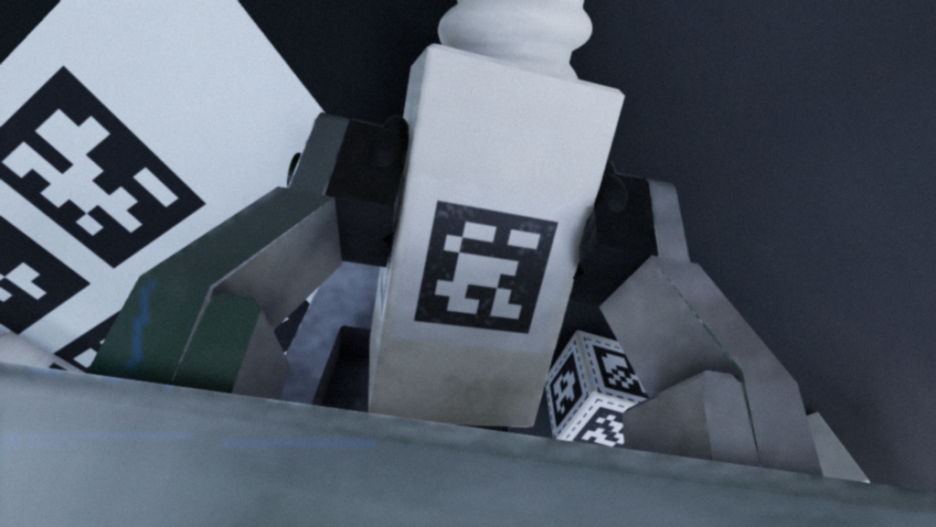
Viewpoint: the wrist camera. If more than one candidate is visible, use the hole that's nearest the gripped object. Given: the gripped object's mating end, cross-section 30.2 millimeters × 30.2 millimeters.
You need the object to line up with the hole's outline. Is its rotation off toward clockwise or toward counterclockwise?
It's off toward counterclockwise.
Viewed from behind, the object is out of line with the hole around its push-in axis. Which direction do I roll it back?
Clockwise
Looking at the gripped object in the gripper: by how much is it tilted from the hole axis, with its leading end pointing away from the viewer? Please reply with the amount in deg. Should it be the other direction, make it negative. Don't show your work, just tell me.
-18
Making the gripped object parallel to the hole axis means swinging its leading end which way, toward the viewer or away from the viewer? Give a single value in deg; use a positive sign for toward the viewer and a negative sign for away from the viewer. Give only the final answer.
-18
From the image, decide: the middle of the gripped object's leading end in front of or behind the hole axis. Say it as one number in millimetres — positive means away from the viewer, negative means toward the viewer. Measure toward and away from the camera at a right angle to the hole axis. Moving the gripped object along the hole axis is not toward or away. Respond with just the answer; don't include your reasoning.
-2.2
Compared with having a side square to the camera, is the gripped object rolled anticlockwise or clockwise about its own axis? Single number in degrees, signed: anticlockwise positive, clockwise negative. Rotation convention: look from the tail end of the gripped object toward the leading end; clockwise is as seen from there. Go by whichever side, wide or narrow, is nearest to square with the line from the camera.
14
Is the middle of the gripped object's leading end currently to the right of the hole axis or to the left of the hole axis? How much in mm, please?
right, 9.0 mm
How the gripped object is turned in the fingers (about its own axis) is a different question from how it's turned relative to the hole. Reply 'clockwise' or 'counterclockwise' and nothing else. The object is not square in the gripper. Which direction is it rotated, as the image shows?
counterclockwise
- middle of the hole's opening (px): (397, 387)
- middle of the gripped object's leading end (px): (442, 379)
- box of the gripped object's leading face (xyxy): [367, 339, 534, 430]
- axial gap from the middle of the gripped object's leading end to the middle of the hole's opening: 7.5 mm
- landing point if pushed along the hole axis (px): (436, 403)
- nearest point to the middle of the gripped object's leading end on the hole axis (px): (401, 363)
